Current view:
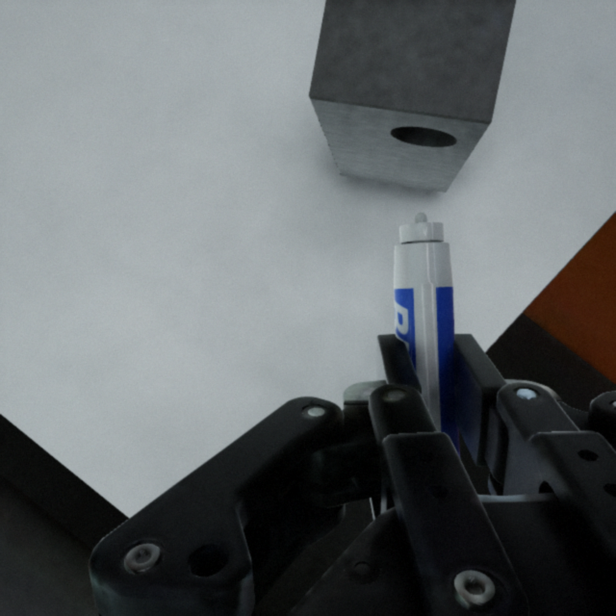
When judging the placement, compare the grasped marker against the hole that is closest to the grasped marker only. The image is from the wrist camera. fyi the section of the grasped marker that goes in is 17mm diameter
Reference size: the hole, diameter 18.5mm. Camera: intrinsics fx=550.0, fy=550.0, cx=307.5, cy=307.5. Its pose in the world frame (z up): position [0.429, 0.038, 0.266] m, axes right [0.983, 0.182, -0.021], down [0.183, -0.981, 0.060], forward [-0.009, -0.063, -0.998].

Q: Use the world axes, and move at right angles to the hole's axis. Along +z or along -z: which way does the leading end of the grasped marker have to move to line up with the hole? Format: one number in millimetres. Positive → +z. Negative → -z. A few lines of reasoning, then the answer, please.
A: Move right ≈ -3.4 mm, along [0.99, 0.00, 0.15]
Move farther from the camera ≈ -7.0 mm, along [0.15, 0.00, -0.99]
z: -3.4 × 0.15 + -7.0 × -0.99 = 6.4 mm
=> 6.4

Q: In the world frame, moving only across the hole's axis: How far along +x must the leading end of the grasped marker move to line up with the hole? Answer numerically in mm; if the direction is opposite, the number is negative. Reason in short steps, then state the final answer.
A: Move right ≈ -3.4 mm, along [0.99, 0.00, 0.15]
Move farther from the camera ≈ -7.0 mm, along [0.15, 0.00, -0.99]
x: -3.4 × 0.99 + -7.0 × 0.15 = -4.4 mm
=> -4.4

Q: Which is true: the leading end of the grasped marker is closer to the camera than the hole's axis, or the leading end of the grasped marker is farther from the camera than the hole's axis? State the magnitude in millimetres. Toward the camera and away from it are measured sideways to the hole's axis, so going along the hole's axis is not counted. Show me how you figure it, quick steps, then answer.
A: Leading end at [420, 212], hole at [423, 137]
Gap along the axis ≈ 19.6 mm
Pushed straight in, it lands at [433, 145]
Its miss has a component of 6.6 px farther from the camera
Scale that way ≈ 0.95 px/mm
Offset = 6.6 / 0.95 = 6.9 mm
=> Farther, 6.9 mm

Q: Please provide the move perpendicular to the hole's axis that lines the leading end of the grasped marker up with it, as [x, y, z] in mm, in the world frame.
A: [-4.4, 0.0, 6.4]

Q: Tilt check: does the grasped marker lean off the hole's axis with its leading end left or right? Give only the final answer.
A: Left

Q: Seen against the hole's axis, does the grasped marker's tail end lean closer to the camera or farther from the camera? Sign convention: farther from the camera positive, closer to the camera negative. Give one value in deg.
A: 0

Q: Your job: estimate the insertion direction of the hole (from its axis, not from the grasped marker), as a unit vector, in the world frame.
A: [0.00, 1.00, 0.00]
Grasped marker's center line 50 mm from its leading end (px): [426, 382]
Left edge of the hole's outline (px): [390, 132]
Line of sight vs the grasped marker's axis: 82°
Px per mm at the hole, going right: 3.6
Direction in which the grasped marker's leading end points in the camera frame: [-0.04, -1.00, -0.02]
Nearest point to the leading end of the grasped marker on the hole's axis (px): [409, 207]
